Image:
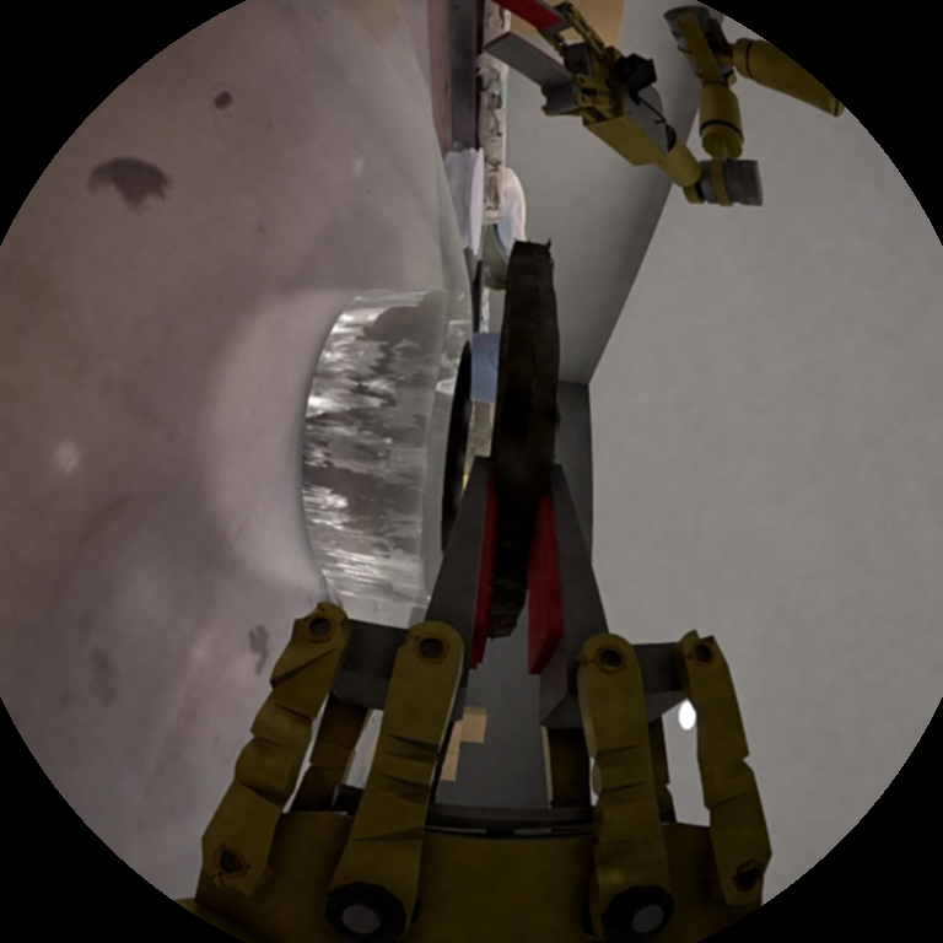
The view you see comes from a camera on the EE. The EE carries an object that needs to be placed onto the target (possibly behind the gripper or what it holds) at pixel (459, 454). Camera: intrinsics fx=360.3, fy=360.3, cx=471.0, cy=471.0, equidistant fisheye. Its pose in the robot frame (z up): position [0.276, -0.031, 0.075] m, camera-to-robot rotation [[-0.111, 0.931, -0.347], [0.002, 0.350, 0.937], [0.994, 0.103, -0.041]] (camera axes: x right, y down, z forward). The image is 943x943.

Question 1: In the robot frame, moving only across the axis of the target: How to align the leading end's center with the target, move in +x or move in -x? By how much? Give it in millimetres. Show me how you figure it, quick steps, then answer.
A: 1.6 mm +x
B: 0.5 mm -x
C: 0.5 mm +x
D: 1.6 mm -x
Move down in the image ≈ 7.2 mm, along [0.91, 0.40, 0.00]
Move away from the camera ≈ 20.3 mm, along [-0.40, 0.91, 0.00]
x: 7.2 × 0.91 + 20.3 × -0.4 = -1.6 mm
Answer: D
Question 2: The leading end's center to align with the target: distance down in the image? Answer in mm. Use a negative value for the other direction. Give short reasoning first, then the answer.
Leading end at (490, 444), target at (459, 454)
Gap along the axis ≈ 17.4 mm
Pushed straight on, it lands at (458, 441)
Its miss has a component of 12.5 px up in the image
Scale that way ≈ 1.75 px/mm
Offset = 12.5 / 1.75 = 7.1 mm
Answer: 7.1
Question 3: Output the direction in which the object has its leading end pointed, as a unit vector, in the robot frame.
[0.00, 0.00, -1.00]
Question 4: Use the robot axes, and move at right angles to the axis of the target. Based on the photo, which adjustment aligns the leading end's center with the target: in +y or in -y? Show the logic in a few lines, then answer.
Move down in the image ≈ 7.2 mm, along [0.91, 0.40, 0.00]
Move away from the camera ≈ 20.3 mm, along [-0.40, 0.91, 0.00]
y: 7.2 × 0.4 + 20.3 × 0.91 = 21.4 mm
Answer: +y
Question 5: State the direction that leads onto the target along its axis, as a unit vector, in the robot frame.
[0.00, 0.00, -1.00]
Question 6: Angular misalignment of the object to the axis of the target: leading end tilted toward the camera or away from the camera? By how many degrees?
0°
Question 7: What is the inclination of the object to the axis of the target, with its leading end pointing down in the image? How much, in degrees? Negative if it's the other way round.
0
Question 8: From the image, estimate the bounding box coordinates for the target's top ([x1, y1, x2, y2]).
[442, 340, 472, 568]
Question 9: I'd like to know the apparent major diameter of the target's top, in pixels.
229 px
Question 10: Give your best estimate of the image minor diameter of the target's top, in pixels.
19 px
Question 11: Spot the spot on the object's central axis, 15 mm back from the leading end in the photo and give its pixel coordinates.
(517, 447)
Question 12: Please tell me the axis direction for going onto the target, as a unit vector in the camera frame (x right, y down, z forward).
[-0.99, -0.10, 0.04]
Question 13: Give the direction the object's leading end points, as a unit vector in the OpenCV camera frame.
[-0.99, -0.10, 0.04]
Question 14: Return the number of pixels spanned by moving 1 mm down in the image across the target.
1.7
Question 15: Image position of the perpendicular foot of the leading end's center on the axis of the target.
(488, 457)
